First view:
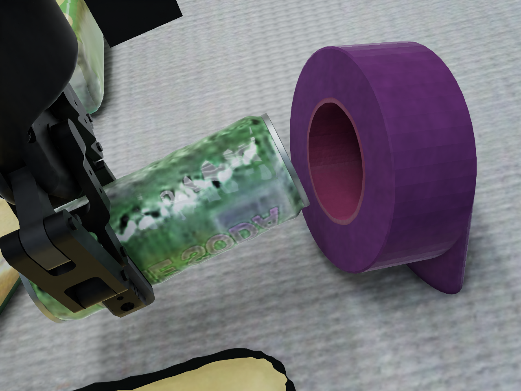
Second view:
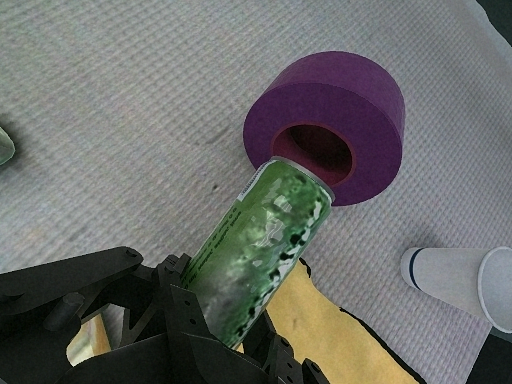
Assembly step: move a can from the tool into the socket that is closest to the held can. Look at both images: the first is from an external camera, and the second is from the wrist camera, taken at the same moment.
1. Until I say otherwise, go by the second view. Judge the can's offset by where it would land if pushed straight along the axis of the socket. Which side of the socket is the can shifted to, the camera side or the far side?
The camera side, 5.2 mm.

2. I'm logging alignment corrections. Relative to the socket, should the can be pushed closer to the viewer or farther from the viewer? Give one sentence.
It should be pushed farther from the viewer.

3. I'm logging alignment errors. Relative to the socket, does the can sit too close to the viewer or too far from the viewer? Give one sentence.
It sits too close to the viewer.

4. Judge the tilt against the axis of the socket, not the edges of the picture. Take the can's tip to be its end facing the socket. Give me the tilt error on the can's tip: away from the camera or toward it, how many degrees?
Toward the camera, 25°

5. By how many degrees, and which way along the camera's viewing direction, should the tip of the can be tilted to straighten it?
25° away from the camera

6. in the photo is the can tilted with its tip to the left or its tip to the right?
right

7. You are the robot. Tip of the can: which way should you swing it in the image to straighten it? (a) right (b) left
b
